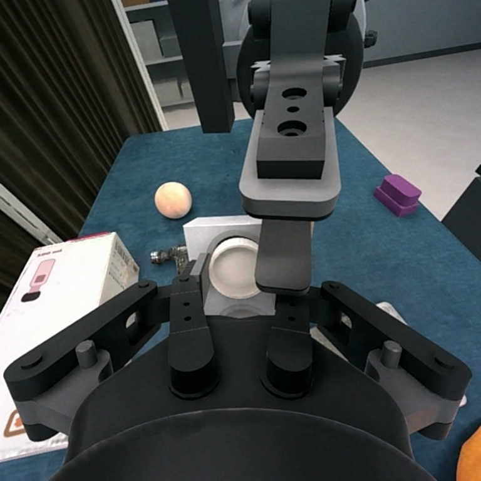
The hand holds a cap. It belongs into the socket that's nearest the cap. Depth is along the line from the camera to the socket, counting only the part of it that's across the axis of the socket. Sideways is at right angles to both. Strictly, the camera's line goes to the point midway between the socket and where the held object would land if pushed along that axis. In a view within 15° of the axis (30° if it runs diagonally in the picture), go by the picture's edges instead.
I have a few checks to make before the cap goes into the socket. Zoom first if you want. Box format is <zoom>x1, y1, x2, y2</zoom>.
<zoom>210, 220, 310, 320</zoom>
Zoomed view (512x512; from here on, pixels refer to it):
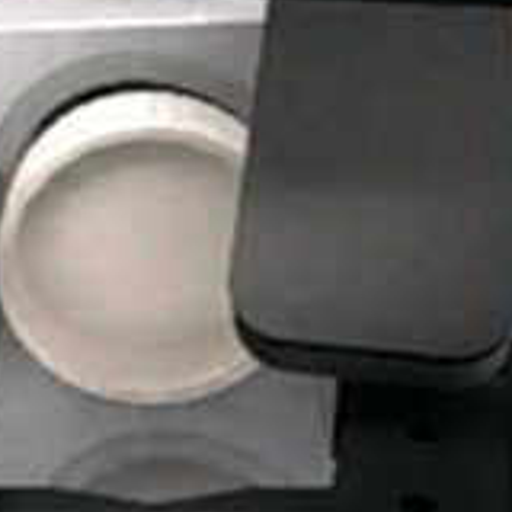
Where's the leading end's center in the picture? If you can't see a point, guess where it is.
[150, 222]
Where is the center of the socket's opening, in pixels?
[147, 221]
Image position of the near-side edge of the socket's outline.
[214, 99]
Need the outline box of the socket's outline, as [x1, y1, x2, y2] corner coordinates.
[7, 80, 295, 349]
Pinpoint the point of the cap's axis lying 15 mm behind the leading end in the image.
[148, 269]
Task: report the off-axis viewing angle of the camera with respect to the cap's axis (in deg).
24°
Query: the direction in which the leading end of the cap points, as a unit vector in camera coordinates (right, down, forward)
[0.01, -0.32, 0.95]
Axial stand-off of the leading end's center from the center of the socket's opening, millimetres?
7 mm
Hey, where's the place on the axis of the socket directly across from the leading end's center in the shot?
[136, 242]
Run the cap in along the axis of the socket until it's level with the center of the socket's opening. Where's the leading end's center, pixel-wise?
[161, 202]
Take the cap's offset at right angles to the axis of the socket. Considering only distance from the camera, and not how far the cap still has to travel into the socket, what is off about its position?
It is too close to the camera
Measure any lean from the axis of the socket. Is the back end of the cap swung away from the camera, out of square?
No
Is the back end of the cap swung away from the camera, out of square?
No
